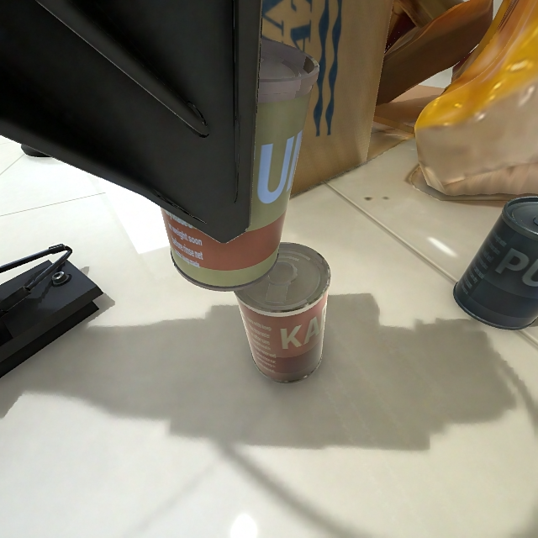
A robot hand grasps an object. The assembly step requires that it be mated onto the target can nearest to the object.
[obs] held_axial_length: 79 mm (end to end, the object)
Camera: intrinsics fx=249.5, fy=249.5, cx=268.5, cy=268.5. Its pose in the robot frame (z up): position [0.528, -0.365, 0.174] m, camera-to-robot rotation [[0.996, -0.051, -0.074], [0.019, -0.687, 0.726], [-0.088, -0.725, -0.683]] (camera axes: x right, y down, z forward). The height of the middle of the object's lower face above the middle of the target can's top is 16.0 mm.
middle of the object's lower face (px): (226, 248)
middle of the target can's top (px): (280, 271)
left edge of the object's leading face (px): (171, 250)
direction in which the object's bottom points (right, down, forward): [-0.12, 0.63, 0.77]
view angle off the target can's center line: 46°
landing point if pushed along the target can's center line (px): (232, 270)

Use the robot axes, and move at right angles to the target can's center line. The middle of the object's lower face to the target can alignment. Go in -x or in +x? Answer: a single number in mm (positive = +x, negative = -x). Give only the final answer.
+26

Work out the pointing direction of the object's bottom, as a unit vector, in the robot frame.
[-0.21, 0.12, -0.97]

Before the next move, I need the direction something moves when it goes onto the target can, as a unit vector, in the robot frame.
[0.00, 0.00, -1.00]

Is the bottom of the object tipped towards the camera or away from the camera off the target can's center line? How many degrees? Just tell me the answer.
9° away

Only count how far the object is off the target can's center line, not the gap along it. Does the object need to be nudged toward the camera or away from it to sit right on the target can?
Toward it

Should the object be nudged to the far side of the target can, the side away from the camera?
No

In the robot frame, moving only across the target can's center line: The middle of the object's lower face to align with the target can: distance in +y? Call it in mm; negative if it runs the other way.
-3

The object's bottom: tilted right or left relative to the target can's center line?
left

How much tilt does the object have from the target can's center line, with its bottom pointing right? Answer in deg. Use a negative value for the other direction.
-11
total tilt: 14°
